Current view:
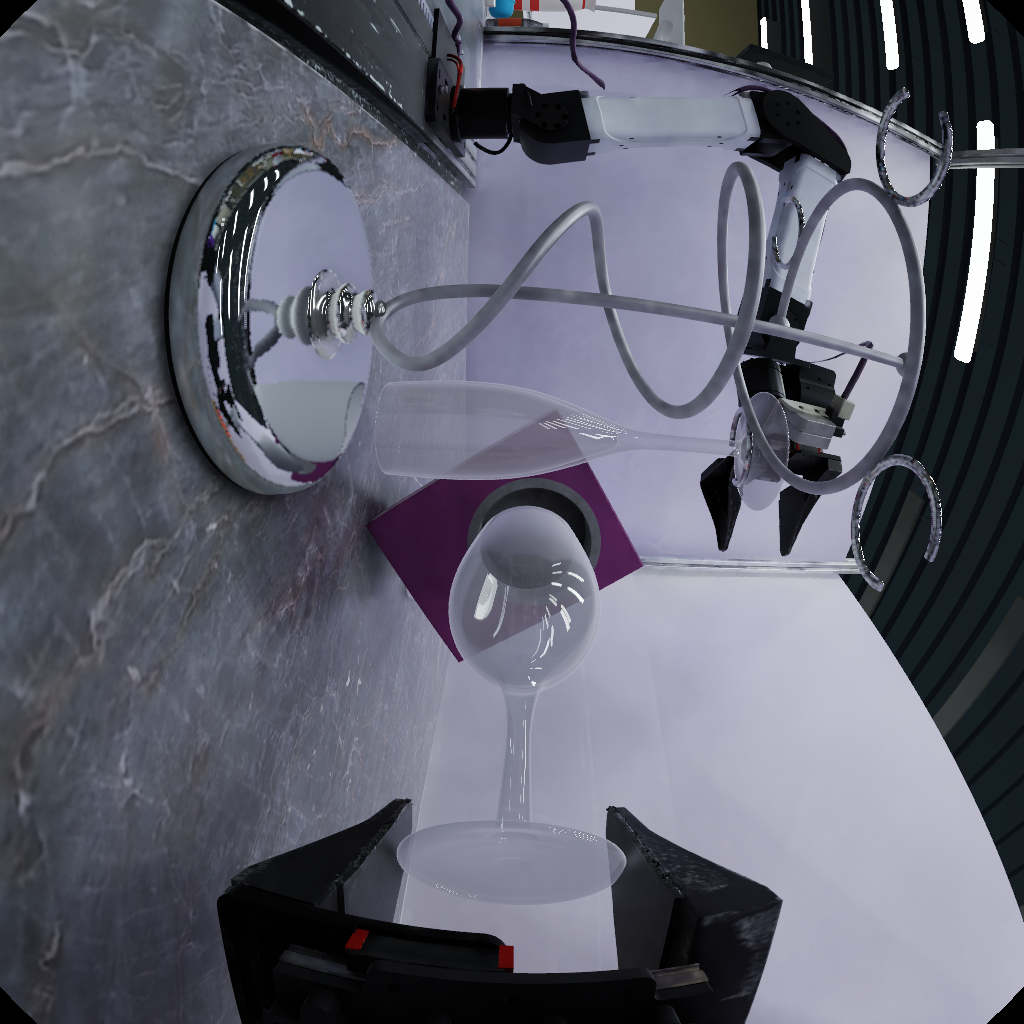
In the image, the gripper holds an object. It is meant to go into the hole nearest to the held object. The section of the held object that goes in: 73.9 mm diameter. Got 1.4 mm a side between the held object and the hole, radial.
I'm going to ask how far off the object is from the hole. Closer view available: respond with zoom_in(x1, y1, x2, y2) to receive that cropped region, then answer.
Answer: zoom_in(220, 280, 850, 910)
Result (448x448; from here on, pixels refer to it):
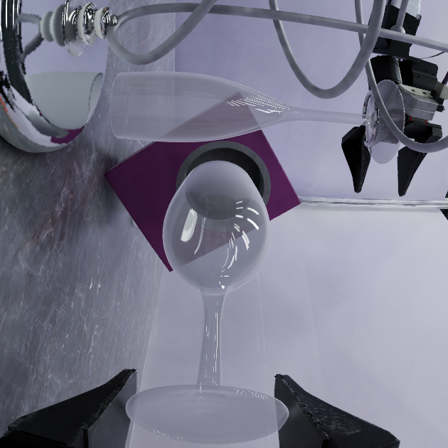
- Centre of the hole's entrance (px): (223, 188)
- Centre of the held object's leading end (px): (218, 192)
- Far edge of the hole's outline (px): (223, 225)
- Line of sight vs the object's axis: 31°
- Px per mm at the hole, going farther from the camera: 1.0
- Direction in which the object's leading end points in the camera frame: [0.05, -0.45, 0.89]

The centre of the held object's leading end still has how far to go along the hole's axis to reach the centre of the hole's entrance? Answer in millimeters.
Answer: Unclear at this size: about 6 to 39 mm. A closer look would settle it.
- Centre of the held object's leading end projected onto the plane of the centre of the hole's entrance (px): (218, 184)
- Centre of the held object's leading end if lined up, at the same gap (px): (223, 196)
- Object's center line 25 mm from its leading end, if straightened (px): (218, 201)

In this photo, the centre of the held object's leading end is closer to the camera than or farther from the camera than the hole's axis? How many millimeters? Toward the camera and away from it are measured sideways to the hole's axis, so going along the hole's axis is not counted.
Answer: 4.0 mm closer

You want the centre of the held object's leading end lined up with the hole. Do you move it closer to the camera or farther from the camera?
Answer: Farther

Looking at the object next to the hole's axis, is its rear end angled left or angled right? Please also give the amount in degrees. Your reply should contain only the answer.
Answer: 1° left

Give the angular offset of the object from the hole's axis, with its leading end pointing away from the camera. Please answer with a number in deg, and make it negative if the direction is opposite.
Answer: -14

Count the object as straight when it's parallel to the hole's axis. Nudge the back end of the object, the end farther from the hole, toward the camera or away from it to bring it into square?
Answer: Toward the camera
